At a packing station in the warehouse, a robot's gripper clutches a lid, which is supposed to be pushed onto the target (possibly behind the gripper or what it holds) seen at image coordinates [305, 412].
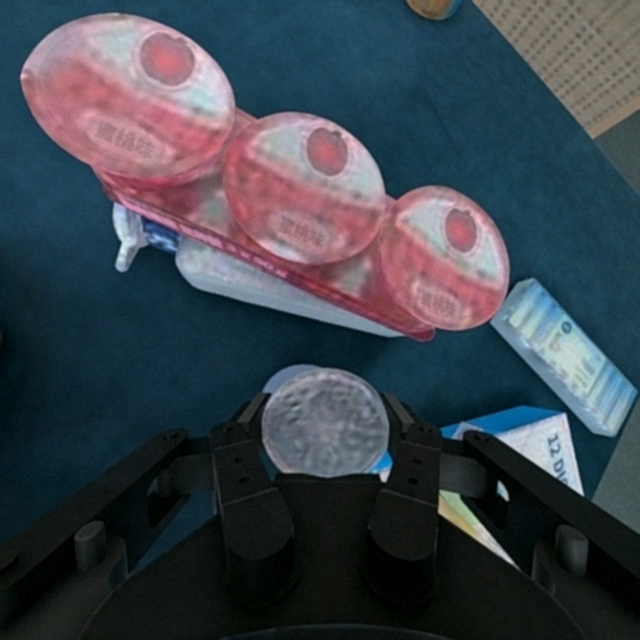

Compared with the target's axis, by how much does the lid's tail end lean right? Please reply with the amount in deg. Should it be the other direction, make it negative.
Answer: -13
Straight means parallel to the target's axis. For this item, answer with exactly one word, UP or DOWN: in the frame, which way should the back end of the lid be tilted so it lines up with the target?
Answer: UP
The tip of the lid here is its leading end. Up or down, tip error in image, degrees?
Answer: Up 20°
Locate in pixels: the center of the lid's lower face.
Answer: (324, 425)
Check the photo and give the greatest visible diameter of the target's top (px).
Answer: 99 px
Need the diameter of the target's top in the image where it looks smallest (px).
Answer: 91 px
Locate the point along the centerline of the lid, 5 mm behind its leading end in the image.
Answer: (324, 431)
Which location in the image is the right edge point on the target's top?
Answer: (350, 410)
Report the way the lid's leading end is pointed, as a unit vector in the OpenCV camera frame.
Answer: [0.00, -0.21, 0.98]
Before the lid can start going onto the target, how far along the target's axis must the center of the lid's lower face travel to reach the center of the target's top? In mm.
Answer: 37.4 mm
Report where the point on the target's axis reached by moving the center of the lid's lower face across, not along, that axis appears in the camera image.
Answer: (319, 427)
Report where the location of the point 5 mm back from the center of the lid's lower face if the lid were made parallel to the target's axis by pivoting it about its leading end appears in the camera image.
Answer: (327, 427)
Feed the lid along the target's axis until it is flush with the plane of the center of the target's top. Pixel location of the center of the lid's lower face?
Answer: (309, 411)
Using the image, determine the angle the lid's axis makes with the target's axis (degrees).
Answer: 24°
